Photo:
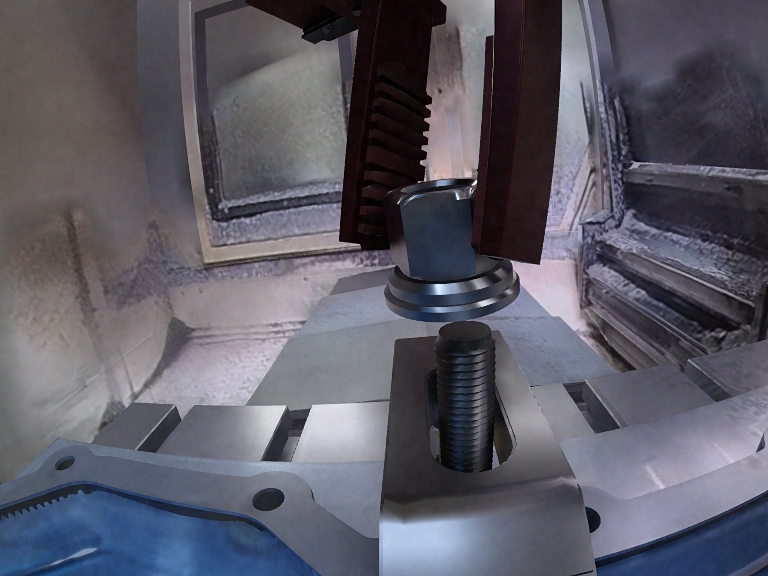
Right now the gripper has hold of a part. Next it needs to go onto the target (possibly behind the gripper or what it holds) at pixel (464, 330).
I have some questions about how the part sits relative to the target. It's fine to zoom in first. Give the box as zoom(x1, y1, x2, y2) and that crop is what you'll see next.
zoom(270, 130, 540, 400)
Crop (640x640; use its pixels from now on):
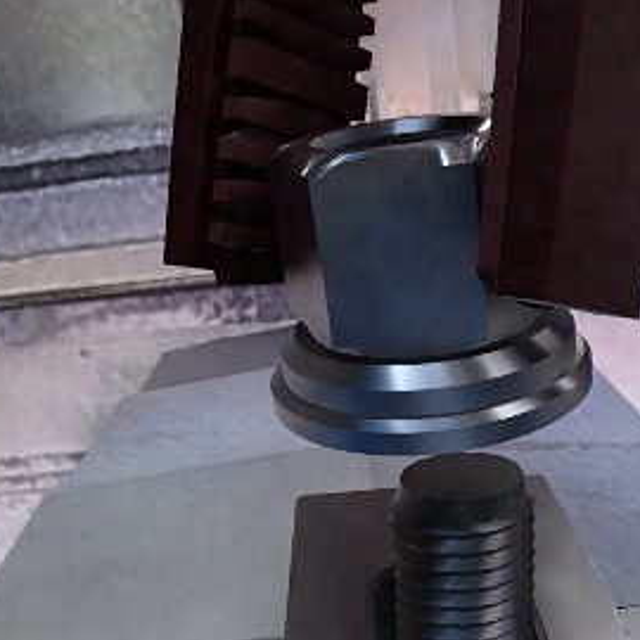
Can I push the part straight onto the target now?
Not yet. Swing the part's back end 2° right and 6° to the far side, pivoting on its leading end. Move the part 2.5 mm right and 2.5 mm to the near side. Then push it straight on.
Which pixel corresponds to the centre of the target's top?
(461, 474)
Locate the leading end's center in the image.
(432, 381)
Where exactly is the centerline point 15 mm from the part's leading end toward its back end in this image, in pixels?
(416, 235)
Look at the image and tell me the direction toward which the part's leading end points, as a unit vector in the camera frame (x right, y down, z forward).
[0.16, 0.92, 0.36]
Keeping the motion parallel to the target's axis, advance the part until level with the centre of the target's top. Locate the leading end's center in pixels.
(436, 466)
